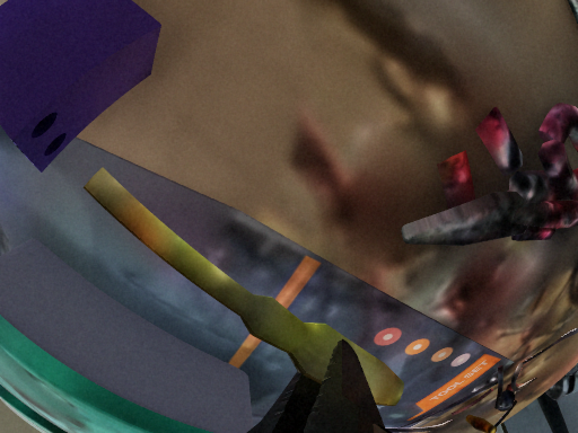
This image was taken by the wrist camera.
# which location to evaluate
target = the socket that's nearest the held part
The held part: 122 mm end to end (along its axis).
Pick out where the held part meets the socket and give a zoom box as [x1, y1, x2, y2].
[0, 70, 210, 280]
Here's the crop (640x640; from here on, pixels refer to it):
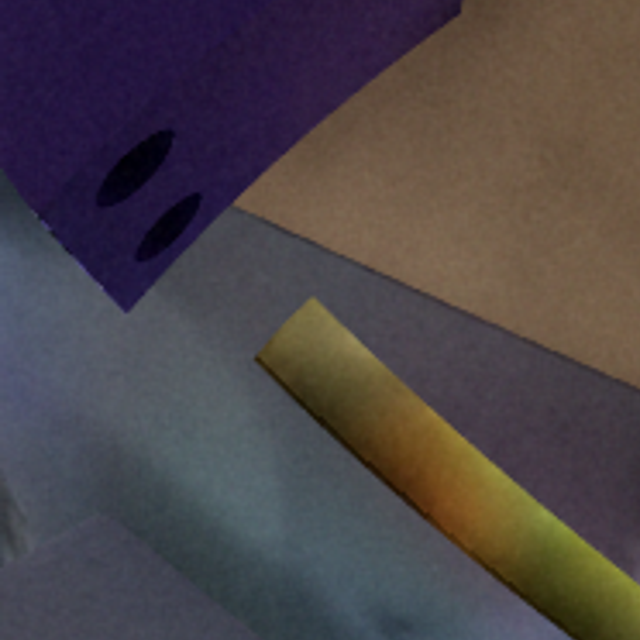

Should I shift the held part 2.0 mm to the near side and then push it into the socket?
No. That move goes the wrong way. Shift the held part 2.0 mm to the far side. Then guide it straight in.

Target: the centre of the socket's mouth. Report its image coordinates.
(135, 169)

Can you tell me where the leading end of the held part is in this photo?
(281, 326)

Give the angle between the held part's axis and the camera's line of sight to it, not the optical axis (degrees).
72°

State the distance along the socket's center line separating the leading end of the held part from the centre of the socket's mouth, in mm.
20.4 mm

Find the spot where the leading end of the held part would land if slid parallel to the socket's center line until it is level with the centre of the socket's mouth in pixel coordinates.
(128, 158)

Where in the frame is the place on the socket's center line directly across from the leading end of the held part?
(286, 332)
